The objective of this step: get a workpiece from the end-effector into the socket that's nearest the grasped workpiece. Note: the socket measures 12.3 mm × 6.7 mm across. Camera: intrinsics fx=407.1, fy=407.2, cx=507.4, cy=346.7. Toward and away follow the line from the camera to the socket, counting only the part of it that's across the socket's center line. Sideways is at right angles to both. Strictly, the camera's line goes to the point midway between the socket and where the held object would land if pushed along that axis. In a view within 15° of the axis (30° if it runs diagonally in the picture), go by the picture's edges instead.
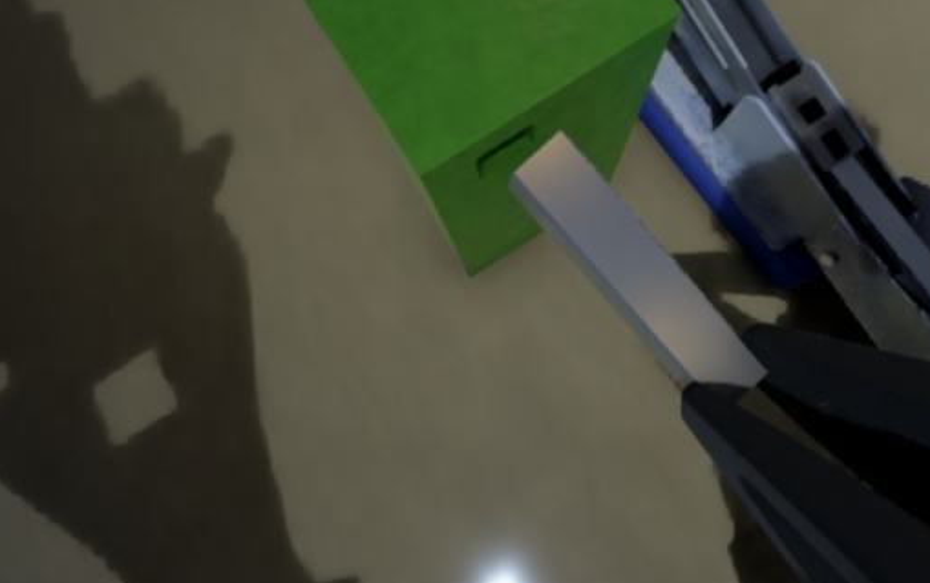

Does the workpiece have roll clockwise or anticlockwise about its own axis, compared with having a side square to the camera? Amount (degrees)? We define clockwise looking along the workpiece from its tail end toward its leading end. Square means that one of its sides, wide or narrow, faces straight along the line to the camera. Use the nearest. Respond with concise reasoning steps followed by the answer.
Across its leading end, its midline runs from [509, 182] to [560, 136]
Square to the camera, that would run from [510, 185] to [560, 131]
So it's rolled about 21° clockwise
Answer: 21 degrees clockwise
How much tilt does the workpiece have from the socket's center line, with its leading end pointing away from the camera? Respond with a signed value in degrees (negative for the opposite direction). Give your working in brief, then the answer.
If it were straight, the workpiece would be seen about 65° from end-on
It's seen about 78° from end-on
Its tail end leans 78 - 65 = 13° further from the camera, so its leading end points nearer to the camera
Answer: -13
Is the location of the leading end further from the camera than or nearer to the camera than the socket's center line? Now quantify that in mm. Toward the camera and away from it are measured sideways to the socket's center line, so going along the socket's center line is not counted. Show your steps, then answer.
Leading end at [534, 159], socket at [506, 152]
Gap along the axis ≈ 6.6 mm
Pushed straight in, it lands at [513, 128]
Its miss has a component of 12.8 px nearer to the camera
Scale that way ≈ 2.89 px/mm
Offset = 12.8 / 2.89 = 4.4 mm
Answer: 4.4 mm nearer
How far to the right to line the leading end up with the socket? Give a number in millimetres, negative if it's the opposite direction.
-3.2
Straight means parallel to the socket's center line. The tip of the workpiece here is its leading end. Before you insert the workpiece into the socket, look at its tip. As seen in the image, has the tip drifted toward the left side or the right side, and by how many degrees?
The left side, 6 degrees
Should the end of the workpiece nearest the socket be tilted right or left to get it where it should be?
right
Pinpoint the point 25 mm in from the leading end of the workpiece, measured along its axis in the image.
[631, 271]
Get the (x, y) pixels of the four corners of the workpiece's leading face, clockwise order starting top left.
[510, 175], [563, 127], [556, 145], [508, 188]
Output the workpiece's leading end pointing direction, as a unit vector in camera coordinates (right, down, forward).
[-0.67, -0.74, -0.07]
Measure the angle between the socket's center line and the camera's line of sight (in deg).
63
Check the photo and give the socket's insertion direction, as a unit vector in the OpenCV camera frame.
[-0.54, -0.84, 0.11]
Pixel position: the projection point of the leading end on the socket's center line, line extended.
[525, 180]
